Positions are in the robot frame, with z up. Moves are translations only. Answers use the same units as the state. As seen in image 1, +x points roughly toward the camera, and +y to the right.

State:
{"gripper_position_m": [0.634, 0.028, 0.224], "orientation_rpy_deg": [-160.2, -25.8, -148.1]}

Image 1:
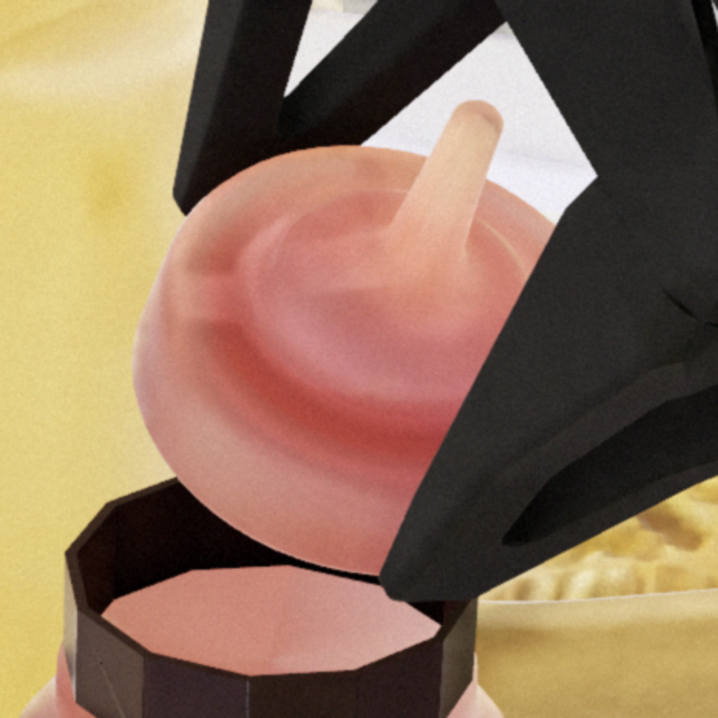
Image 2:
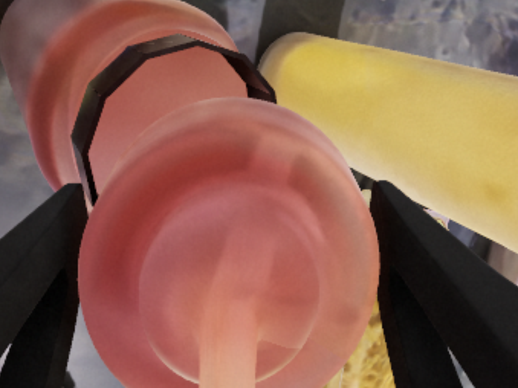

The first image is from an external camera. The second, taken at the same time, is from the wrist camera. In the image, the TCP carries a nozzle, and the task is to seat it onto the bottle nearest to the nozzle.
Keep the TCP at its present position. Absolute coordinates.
[0.634, 0.028, 0.224]
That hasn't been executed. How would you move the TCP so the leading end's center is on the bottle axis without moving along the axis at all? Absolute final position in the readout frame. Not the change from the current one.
[0.640, 0.018, 0.224]
